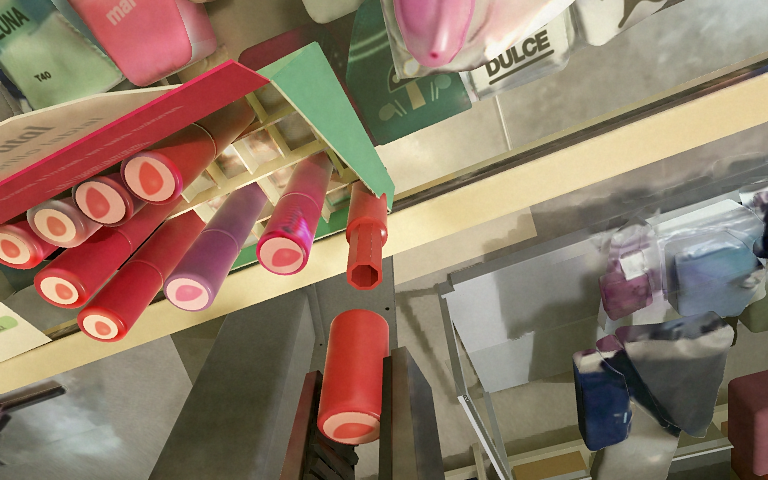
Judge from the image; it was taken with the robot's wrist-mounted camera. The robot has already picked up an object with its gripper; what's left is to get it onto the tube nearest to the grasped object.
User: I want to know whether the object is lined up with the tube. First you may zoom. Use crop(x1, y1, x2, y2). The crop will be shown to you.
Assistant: crop(200, 210, 460, 470)
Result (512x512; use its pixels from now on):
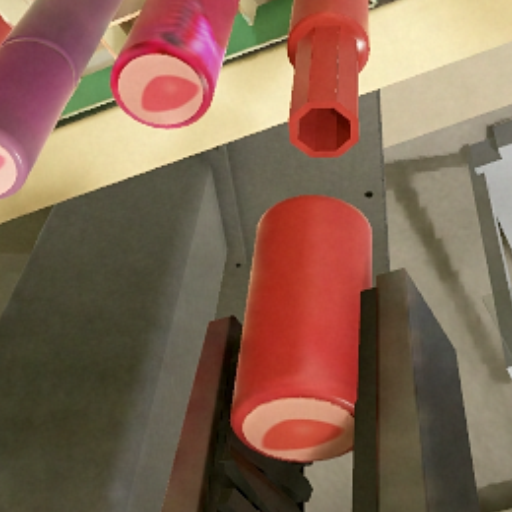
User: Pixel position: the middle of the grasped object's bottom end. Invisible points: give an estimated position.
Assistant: (314, 232)
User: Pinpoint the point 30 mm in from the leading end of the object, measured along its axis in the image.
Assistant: (301, 429)
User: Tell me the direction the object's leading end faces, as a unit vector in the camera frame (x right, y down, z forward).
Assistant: [0.01, -0.60, 0.80]
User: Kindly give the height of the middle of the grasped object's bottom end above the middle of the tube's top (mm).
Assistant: 25.0 mm
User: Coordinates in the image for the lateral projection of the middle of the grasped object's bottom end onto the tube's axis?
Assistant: (318, 230)
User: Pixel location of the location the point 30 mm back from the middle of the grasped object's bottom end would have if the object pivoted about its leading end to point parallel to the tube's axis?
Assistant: (303, 414)
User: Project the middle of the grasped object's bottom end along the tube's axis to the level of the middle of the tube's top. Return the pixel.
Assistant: (320, 132)
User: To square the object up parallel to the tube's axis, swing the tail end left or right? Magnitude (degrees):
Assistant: 0°
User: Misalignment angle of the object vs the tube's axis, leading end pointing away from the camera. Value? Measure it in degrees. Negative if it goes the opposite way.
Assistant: -6
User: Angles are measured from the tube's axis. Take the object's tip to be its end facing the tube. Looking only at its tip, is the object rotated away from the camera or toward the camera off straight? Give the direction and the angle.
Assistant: Toward the camera, 6°
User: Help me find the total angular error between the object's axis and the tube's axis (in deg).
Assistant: 6°
